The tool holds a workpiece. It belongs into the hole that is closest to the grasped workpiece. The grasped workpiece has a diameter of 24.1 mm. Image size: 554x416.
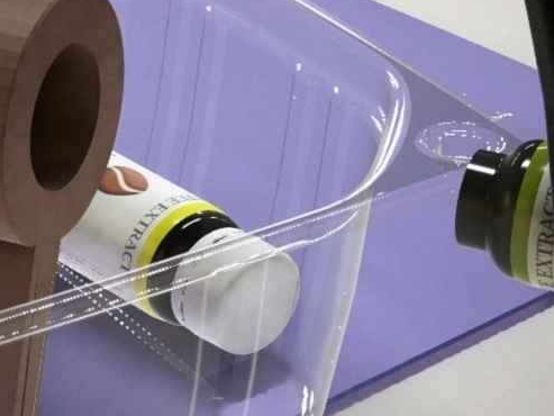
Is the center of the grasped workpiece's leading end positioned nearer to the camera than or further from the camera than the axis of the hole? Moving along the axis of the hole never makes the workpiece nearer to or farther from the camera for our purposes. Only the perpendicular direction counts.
Nearer
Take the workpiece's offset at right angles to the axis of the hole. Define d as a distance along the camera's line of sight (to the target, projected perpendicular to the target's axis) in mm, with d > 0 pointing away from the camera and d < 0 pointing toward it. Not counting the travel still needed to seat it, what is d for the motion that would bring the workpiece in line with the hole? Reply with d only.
2.0
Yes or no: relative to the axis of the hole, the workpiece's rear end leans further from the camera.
Yes
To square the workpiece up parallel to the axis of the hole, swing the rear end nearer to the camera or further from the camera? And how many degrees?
3° nearer
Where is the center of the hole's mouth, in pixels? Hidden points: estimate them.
(65, 117)
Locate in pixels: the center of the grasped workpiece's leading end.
(471, 197)
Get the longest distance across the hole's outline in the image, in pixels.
151
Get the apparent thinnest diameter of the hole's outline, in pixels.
64
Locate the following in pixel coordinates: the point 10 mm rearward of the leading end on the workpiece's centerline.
(530, 210)
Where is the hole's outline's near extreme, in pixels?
(33, 110)
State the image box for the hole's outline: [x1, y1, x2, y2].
[29, 42, 100, 191]
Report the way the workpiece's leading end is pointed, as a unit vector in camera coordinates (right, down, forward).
[-0.91, -0.20, 0.36]
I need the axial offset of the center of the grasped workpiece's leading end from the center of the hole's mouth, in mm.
74.8
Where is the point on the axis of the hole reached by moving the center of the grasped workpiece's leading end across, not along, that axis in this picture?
(473, 203)
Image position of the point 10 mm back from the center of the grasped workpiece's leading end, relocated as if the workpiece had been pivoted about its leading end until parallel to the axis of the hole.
(529, 210)
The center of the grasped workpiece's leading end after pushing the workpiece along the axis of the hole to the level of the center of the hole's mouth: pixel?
(61, 111)
